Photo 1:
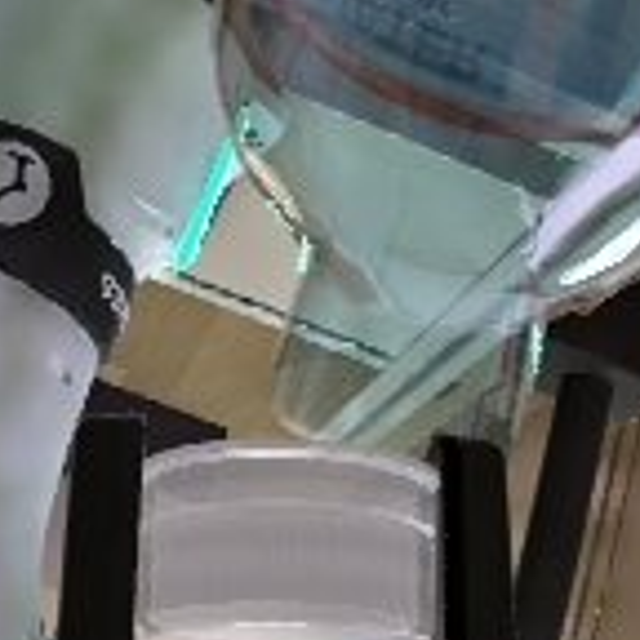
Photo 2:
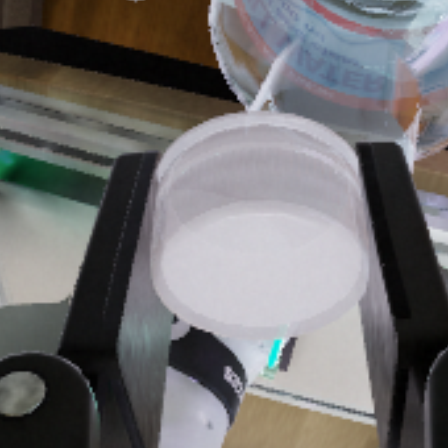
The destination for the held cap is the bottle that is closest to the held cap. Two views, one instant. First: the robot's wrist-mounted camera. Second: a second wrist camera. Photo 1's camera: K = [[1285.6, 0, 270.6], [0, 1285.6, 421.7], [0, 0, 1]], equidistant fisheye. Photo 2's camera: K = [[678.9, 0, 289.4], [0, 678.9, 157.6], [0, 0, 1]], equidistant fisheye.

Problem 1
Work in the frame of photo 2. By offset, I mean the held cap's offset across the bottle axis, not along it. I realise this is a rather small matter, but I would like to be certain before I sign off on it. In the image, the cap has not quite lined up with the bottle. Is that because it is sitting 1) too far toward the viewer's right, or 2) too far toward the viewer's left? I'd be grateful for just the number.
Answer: 2

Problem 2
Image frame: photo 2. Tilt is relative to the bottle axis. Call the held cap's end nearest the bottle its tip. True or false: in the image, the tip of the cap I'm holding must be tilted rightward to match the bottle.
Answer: True

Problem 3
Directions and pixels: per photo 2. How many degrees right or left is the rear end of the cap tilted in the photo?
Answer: 15° right.

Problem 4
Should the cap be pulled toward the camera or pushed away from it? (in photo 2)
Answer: pulled

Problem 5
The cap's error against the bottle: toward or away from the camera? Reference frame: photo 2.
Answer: Away
